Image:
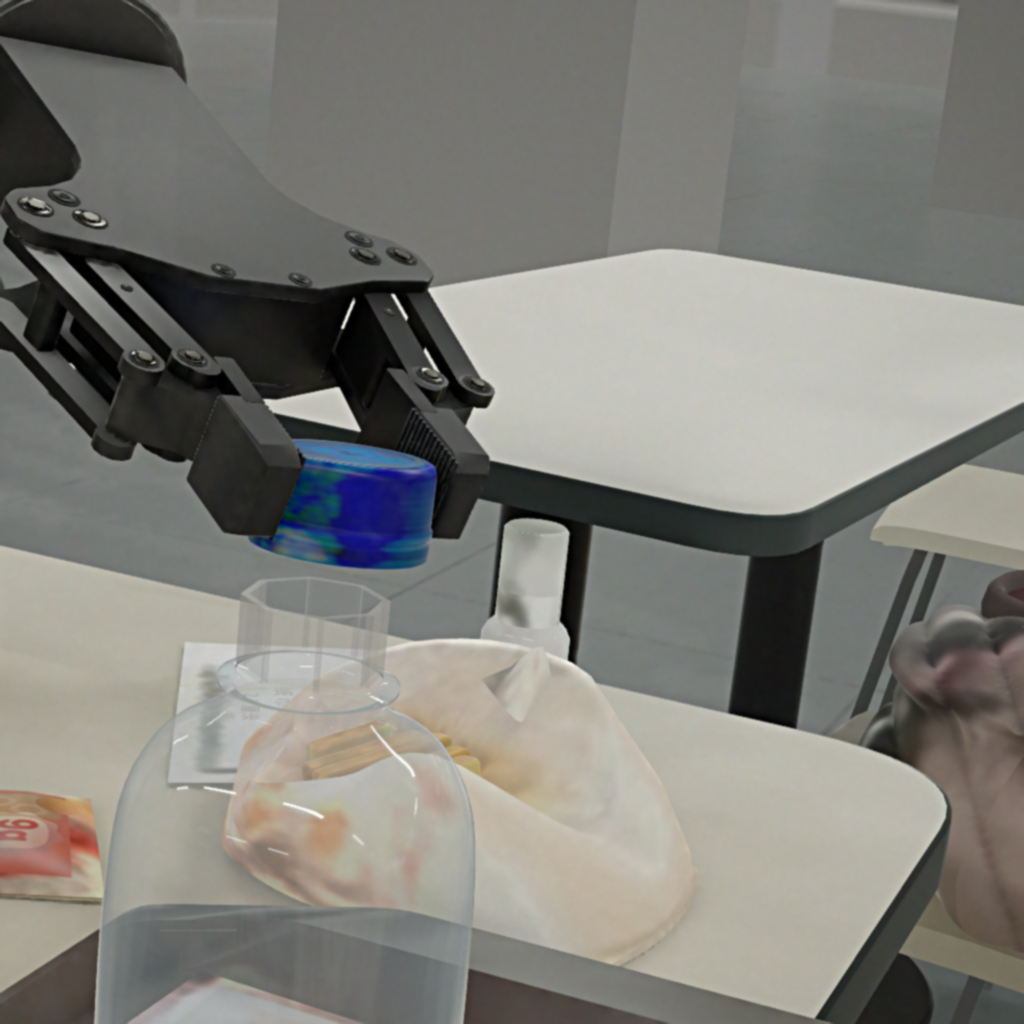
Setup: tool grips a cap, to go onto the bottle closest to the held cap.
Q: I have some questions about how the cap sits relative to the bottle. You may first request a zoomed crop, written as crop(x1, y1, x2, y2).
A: crop(180, 360, 530, 710)
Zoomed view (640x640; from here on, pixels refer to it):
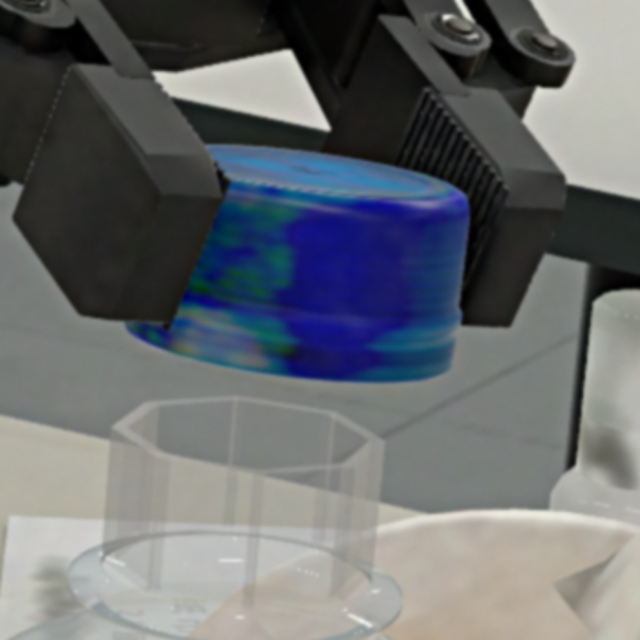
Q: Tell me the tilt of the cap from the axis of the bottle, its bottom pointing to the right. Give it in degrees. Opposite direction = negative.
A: -3
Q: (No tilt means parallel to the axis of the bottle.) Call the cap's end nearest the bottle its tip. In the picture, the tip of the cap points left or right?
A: left
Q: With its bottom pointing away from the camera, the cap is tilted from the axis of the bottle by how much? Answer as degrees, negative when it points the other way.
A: -5
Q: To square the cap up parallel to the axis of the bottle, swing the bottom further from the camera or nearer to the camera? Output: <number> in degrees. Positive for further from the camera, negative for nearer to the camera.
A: 5
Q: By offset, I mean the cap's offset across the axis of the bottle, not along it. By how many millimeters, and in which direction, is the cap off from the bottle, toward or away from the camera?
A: 2 mm toward the camera
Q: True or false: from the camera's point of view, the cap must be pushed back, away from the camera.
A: True
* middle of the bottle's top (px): (249, 433)
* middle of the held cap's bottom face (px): (288, 348)
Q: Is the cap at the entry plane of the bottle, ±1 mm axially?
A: no
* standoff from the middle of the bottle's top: 9 mm
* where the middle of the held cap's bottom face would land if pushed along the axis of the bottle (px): (279, 443)
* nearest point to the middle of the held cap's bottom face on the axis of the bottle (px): (257, 339)
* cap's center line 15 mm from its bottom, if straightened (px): (301, 194)
